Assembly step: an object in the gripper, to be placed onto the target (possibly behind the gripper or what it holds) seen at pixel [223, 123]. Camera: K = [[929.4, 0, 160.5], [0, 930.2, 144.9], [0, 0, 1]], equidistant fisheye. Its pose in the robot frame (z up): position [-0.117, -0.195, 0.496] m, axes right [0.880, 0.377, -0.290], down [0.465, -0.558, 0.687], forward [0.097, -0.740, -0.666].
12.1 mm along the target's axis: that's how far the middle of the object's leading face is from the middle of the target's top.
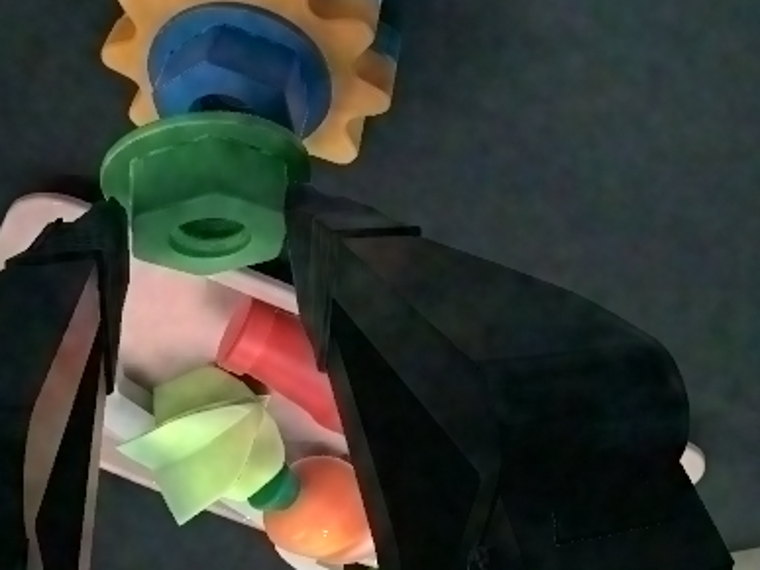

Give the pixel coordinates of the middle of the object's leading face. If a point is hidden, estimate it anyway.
(205, 171)

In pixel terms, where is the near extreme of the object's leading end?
(232, 109)

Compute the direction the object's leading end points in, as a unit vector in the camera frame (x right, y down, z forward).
[-0.02, -0.82, 0.56]

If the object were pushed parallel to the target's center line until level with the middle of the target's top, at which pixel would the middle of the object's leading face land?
(224, 121)

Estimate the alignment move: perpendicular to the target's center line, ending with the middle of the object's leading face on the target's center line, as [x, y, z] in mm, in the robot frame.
[0.1, -0.4, 0.0]

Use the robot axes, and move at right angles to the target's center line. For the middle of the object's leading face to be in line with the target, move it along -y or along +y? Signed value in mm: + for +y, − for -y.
-0.4

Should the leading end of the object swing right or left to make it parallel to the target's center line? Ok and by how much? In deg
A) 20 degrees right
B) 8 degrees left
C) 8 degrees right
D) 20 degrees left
A

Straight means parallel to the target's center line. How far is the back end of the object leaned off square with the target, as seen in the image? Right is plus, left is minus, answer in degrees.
20°

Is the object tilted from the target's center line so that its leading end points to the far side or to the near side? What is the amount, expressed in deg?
Near side, 6 degrees
